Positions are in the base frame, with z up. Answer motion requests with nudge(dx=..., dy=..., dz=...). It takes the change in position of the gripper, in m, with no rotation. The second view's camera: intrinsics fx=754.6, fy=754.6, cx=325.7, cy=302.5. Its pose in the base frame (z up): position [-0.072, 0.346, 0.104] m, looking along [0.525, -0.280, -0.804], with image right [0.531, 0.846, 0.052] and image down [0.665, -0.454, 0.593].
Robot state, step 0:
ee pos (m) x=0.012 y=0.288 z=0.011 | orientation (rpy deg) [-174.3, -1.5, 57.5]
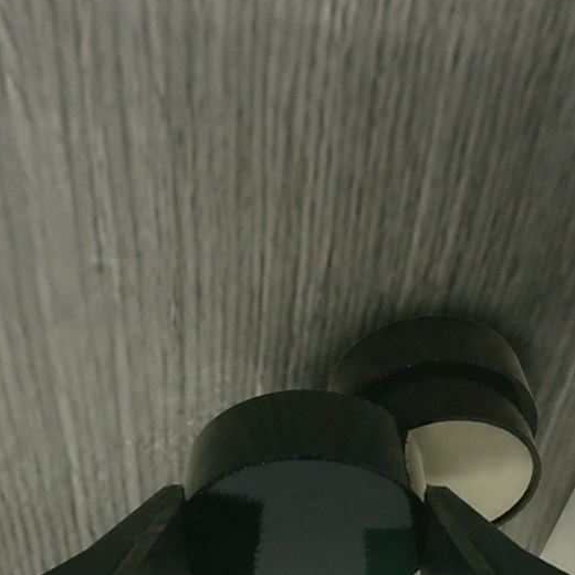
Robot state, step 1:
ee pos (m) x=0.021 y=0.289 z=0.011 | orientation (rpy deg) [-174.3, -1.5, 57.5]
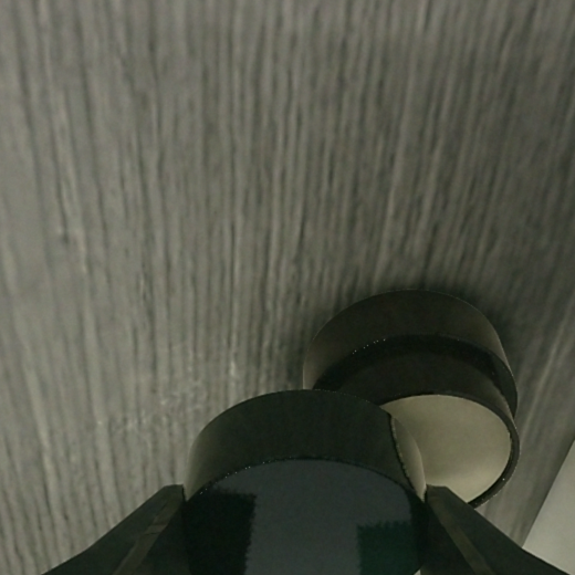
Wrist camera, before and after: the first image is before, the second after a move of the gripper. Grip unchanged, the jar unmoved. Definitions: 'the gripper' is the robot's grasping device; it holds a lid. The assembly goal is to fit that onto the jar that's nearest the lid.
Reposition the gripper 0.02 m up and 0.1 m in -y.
nudge(dx=0.000, dy=-0.100, dz=0.020)
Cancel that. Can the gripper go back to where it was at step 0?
nudge(dx=-0.009, dy=-0.001, dz=0.000)
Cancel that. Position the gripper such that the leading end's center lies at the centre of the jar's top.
nudge(dx=0.015, dy=0.018, dz=-0.004)
